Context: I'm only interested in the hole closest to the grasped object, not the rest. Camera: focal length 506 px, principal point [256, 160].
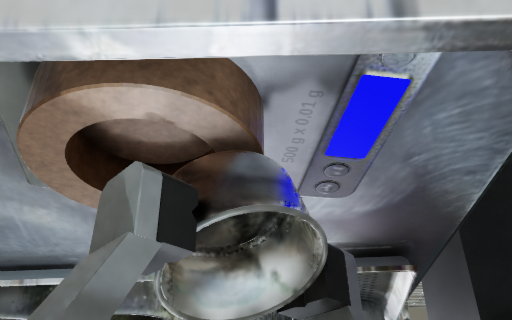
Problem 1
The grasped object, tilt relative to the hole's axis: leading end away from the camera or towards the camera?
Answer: Away
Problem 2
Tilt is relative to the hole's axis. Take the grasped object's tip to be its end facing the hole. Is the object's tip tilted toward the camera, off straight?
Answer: No.
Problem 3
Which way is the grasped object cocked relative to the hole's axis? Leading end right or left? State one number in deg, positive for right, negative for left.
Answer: -12
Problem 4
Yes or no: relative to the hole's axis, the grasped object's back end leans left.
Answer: No
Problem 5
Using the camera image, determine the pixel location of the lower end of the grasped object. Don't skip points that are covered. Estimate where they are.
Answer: [223, 203]
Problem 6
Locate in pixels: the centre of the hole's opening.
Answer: [144, 165]
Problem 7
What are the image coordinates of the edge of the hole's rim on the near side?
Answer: [142, 119]
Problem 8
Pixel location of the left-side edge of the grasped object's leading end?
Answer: [152, 208]
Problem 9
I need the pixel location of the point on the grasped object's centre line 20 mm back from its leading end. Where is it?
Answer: [241, 259]
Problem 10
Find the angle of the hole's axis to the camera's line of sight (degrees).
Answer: 58°
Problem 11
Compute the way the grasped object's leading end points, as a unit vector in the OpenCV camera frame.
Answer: [-0.26, -0.63, 0.74]
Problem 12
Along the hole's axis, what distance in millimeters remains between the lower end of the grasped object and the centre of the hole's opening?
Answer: 10.6 mm
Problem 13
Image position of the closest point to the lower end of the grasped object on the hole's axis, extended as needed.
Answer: [139, 198]
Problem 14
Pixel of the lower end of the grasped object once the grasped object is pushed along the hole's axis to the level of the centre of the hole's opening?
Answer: [225, 170]
